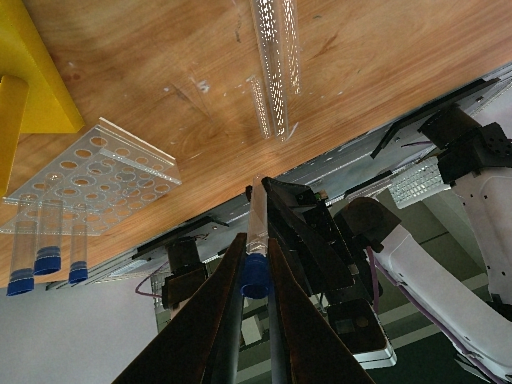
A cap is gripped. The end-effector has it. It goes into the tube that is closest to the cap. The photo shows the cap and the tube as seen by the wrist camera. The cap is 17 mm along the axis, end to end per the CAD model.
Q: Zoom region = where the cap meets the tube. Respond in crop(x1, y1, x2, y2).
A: crop(220, 210, 320, 310)
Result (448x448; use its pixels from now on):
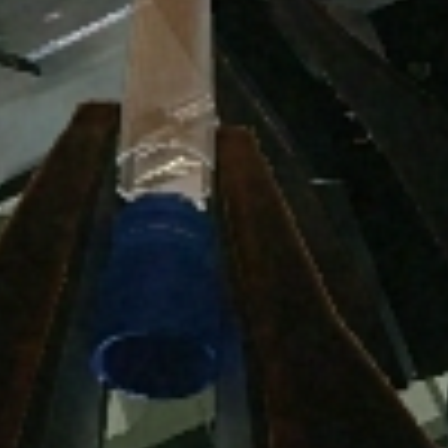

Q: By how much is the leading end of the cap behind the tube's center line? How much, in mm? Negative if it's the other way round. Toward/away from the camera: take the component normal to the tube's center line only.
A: +2

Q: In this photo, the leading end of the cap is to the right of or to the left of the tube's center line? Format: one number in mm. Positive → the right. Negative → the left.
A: 0

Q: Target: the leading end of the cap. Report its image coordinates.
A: (162, 217)

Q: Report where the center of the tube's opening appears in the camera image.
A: (163, 177)

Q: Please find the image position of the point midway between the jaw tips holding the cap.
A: (164, 109)

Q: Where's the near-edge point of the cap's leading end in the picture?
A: (164, 185)

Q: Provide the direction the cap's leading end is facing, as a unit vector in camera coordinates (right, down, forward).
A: [0.04, -0.53, 0.85]

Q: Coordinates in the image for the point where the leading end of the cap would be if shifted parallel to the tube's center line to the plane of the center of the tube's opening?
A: (164, 188)

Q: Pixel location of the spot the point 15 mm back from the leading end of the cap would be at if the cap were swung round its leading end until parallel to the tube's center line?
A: (156, 352)

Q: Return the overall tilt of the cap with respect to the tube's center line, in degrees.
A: 2°
